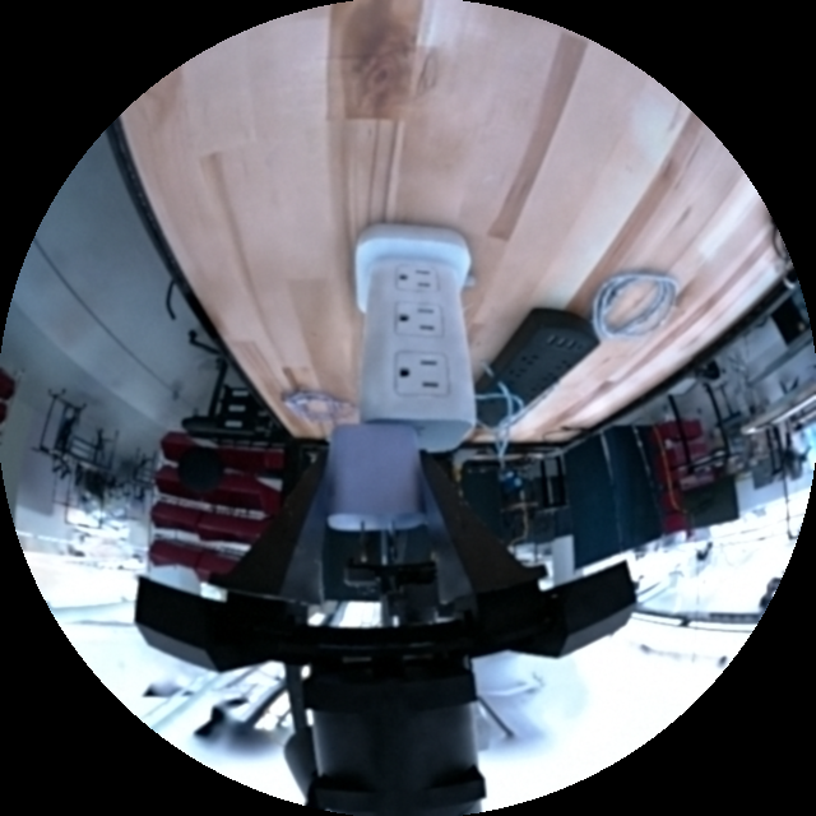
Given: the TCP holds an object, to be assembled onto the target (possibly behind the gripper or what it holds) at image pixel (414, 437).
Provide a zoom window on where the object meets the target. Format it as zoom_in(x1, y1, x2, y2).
zoom_in(120, 230, 540, 650)
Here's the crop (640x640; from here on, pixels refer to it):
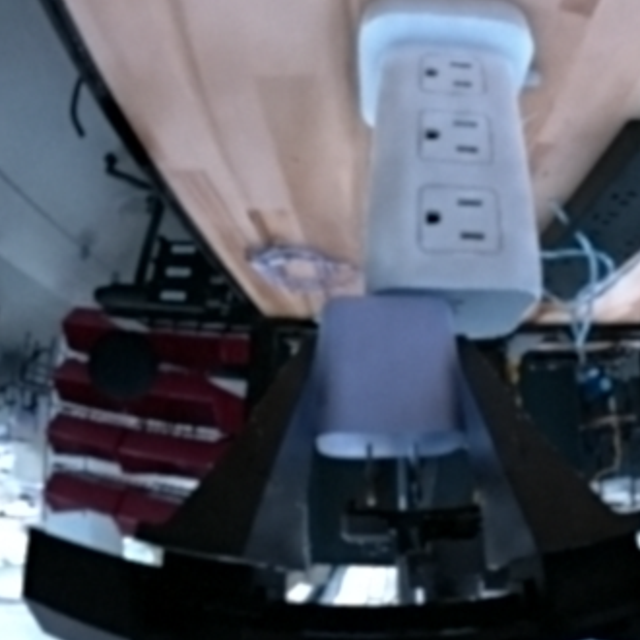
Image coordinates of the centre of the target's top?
[447, 316]
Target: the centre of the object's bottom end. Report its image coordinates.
[385, 318]
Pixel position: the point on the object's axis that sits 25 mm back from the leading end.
[388, 389]
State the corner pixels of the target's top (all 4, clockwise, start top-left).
[361, 283], [552, 288], [506, 337], [370, 336]
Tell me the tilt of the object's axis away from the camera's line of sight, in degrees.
58
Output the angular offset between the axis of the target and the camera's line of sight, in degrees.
72
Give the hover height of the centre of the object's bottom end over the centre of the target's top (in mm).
6
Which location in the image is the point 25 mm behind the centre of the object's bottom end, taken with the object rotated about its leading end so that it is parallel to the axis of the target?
[383, 394]
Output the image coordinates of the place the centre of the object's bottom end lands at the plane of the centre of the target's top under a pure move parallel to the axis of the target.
[385, 301]
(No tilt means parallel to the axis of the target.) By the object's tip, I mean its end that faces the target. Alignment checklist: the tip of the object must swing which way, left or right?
right
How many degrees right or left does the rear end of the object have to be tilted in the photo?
4° left.
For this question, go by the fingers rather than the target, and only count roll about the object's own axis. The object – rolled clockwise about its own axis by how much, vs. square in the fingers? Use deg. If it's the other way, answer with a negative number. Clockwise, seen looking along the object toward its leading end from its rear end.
7
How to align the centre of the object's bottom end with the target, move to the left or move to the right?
Right
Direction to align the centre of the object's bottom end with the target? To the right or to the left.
Right
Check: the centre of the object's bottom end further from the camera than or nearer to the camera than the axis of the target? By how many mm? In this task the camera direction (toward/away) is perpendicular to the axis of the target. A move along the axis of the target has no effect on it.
Unclear from this view: somewhere between 23 mm nearer and 12 mm nearer. I'd look again from closer, or from another side.
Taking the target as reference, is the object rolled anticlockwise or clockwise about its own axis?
Clockwise
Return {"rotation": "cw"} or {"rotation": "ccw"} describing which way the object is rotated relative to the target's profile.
{"rotation": "cw"}
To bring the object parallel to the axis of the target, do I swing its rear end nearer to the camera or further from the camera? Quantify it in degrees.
14° further
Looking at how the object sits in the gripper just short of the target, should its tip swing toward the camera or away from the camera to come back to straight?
Its tip should swing 14° toward the camera.
